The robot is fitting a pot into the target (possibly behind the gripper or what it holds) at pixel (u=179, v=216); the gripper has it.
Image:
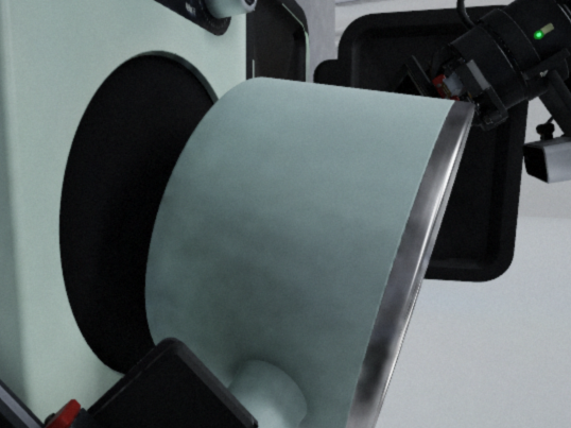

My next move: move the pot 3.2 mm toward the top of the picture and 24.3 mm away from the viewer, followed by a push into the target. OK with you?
No. That move goes the wrong way. Swing the pot's back end 13 degrees toward the top of the picture and 2 degrees away from the viewer, pivoting on its leading end. Shift the pot 3.2 mm toward the top of the picture and 24.3 mm toward the viewer. Then push it straight in.
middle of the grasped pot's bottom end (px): [239, 226]
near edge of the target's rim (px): [60, 206]
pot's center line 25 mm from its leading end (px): [281, 240]
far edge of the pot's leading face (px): [285, 229]
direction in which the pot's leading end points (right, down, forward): [-0.86, -0.27, 0.44]
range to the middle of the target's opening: 21.9 cm
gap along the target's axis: 23.0 mm
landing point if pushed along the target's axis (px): [201, 223]
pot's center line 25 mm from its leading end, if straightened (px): [284, 229]
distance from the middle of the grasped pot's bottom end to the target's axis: 24.5 mm
